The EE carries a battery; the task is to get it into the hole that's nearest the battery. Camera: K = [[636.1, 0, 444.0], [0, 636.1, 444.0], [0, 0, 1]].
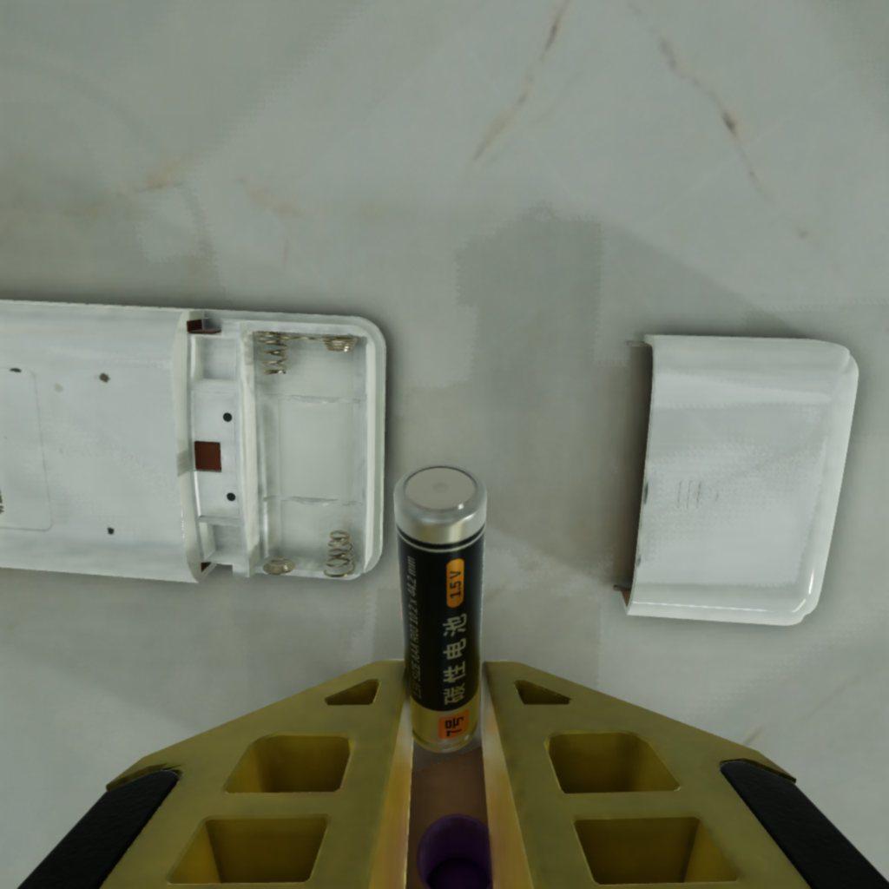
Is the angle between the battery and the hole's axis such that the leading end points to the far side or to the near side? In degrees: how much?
near side, 1°
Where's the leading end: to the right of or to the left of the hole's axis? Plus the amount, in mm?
left, 2.0 mm
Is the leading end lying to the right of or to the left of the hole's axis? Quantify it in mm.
left, 2.0 mm
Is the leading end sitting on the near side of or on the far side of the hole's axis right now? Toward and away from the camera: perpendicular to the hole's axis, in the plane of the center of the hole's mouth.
far side
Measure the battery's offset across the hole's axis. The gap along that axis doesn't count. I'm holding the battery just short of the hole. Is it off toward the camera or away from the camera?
It's off away from the camera.
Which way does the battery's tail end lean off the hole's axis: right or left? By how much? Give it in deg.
0°
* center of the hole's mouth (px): [458, 857]
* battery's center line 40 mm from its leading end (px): [440, 519]
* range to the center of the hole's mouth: 12.1 cm
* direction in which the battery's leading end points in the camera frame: [0.01, 0.83, 0.56]
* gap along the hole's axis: 24.6 mm
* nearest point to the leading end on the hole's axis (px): [457, 777]
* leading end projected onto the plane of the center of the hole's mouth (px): [445, 808]
